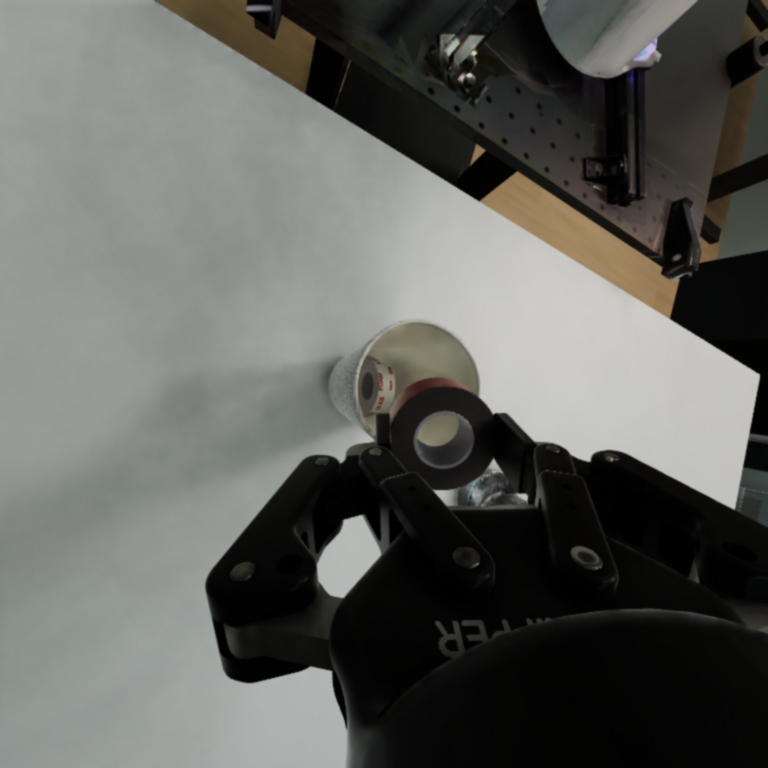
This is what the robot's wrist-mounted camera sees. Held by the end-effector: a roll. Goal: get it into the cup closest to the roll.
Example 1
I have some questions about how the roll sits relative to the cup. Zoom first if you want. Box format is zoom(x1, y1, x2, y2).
zoom(240, 240, 600, 600)
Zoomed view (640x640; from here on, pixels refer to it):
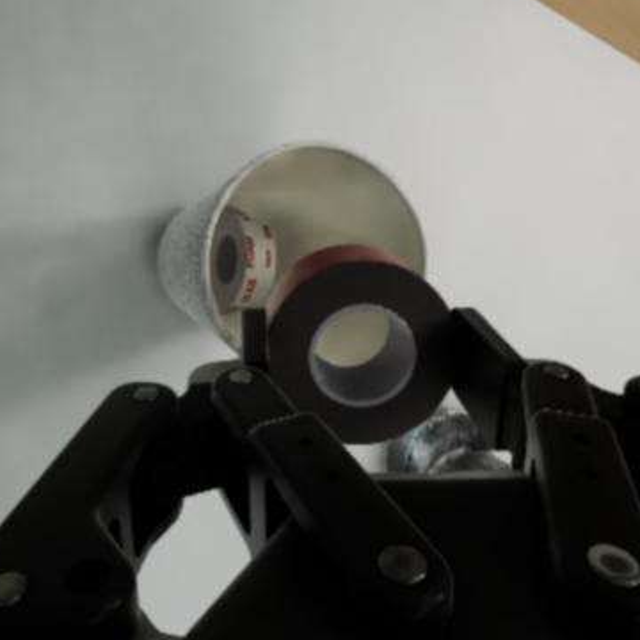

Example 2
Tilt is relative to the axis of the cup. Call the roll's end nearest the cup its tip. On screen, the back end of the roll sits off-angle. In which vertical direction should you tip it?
Up

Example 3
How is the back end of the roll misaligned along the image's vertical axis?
Tilted down

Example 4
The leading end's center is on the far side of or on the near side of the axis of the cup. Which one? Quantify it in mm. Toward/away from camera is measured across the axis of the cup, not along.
1.1 mm to the near side

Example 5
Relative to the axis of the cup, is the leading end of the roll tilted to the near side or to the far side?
Far side
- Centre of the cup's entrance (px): (323,265)
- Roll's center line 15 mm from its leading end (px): (356,344)
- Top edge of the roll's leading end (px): (363,244)
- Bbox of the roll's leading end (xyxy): [262, 244, 431, 406]
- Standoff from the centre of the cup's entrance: 24.2 mm
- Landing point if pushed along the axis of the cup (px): (313,320)
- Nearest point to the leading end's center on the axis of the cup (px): (359,267)
